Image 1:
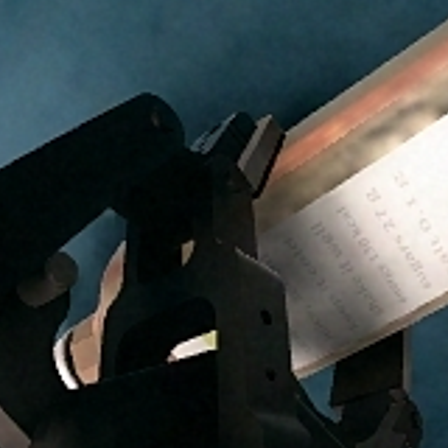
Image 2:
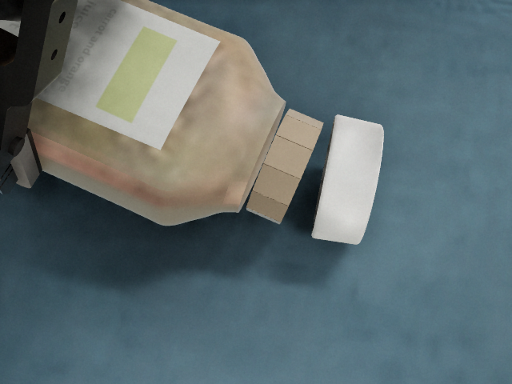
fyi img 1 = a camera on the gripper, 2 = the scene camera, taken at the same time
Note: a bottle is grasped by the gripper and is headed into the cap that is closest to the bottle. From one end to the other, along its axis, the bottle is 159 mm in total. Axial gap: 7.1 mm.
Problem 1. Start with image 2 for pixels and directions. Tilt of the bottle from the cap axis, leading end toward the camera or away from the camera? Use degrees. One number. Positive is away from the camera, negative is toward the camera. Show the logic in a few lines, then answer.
If it were straight, the bottle would be seen about 91° from end-on
It's seen about 89° from end-on
Its back end leans 91 - 89 = 2° toward the camera, so its leading end points away from the camera
Final answer: 2

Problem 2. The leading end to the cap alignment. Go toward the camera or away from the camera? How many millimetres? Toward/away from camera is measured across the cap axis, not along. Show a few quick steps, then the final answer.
Image 2: leading end at [301, 174], cap at [323, 176]
Image 1: leading end at [108, 361], cap at [107, 368]
Let g be the gap along the axis, d the offset away from image 2's camera, and s the offset downward in image 2
s ≈ 0.7 mm
In image 2 it looks 7.0 mm out along the axis: 1.0 g + 0.02 d = 7.0
In image 1 it looks 2.0 mm out along the axis: 0.79 g + 0.6 d + 0.1 s = 2.0
Solving: g = 7.1 mm, d = -6.2 mm
Final answer: Away, 6.2 mm

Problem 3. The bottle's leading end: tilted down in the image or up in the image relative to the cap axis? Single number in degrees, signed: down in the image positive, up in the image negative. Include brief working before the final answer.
Leading end at [301, 174]
50 mm back along its center line: [160, 113]
If it were straight, that would be at [152, 145]
The difference has a component of 32.7 px up in the image
At about 3.04 px/mm, that's 32.7 / 3.04 = 10.8 mm
Its back end leans asin(10.8 / 50) = 12° that way, so its leading end points down in the image
Final answer: 12
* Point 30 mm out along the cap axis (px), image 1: [157, 322]
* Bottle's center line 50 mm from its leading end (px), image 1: [218, 303]
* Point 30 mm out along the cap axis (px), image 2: [235, 159]
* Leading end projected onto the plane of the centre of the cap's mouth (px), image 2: [323, 178]
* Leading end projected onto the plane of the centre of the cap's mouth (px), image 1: [97, 371]

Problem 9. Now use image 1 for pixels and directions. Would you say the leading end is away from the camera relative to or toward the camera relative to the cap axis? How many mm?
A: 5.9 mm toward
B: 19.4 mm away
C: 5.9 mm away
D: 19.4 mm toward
A
